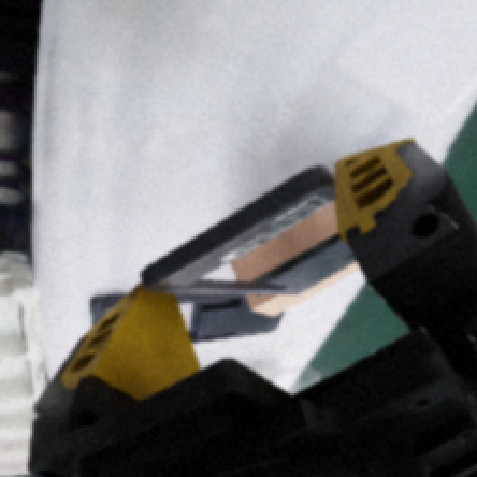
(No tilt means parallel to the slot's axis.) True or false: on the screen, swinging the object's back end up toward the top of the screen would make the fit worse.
False
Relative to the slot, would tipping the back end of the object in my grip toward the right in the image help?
Yes
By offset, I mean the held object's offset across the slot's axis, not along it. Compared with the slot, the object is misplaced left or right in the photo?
Right
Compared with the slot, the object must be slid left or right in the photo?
Left
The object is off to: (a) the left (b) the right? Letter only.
b
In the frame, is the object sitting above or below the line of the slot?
Below
